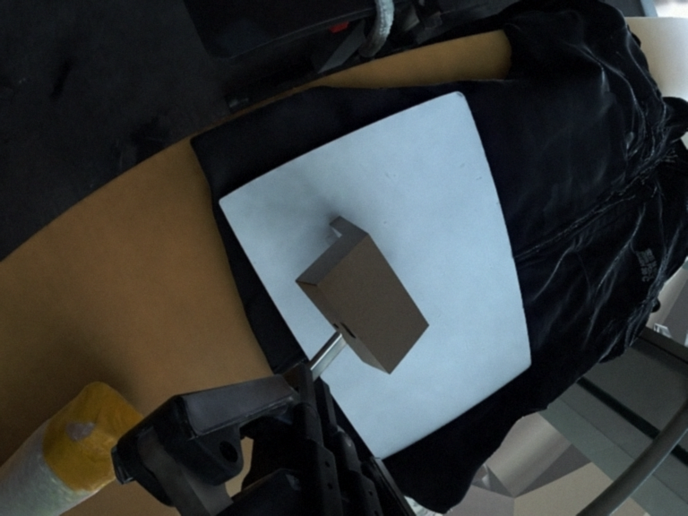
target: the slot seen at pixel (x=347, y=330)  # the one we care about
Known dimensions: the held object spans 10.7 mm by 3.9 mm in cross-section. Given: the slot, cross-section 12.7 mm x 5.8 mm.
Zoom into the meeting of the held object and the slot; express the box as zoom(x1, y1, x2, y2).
zoom(280, 300, 380, 400)
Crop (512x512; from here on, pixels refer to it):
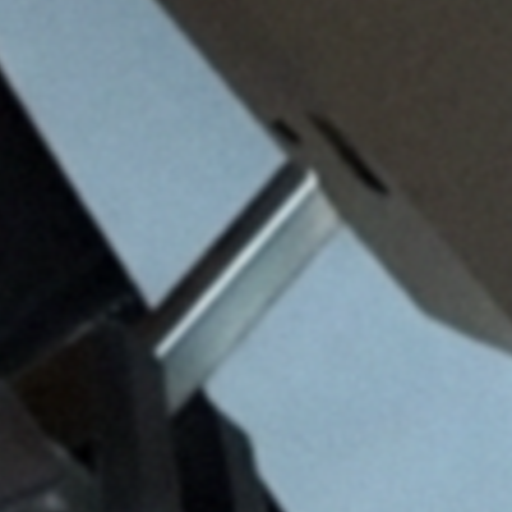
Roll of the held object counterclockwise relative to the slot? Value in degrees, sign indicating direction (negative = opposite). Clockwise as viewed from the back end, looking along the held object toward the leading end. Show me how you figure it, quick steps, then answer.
Across its leading end, its midline runs from [306, 179] to [332, 195]
Matched to the slot, that would run from [309, 183] to [329, 191]
So it's rolled about 21° clockwise
Answer: -21
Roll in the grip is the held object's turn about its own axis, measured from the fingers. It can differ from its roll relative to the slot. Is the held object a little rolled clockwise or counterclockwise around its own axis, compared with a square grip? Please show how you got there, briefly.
Across its leading end, its midline runs from [306, 179] to [332, 195]
Square in the fingers, that would run from [310, 184] to [328, 190]
So it's rolled about 26° clockwise
Answer: Clockwise
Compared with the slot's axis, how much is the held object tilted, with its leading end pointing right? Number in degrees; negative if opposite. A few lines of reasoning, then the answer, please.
Leading end at [319, 187]
20 mm back along its center line: [192, 330]
If it were straight, that would be at [188, 327]
The difference has a component of 5.5 px right
At about 9.9 px/mm, that's 5.5 / 9.9 = 0.6 mm
Its back end leans asin(0.6 / 20) = 2° that way, so its leading end points left
Answer: -2
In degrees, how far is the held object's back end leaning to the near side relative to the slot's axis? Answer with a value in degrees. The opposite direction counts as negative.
0
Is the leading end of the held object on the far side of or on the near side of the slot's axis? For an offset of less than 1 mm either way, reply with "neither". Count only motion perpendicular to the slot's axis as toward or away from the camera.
Near side
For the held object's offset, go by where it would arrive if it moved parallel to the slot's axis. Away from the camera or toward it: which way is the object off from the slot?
toward
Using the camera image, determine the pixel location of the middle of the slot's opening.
[347, 154]
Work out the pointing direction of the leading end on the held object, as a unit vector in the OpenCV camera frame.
[0.63, -0.67, 0.39]
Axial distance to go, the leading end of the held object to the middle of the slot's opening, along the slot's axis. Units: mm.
5.8 mm
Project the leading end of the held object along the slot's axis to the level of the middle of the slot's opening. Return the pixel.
[356, 147]
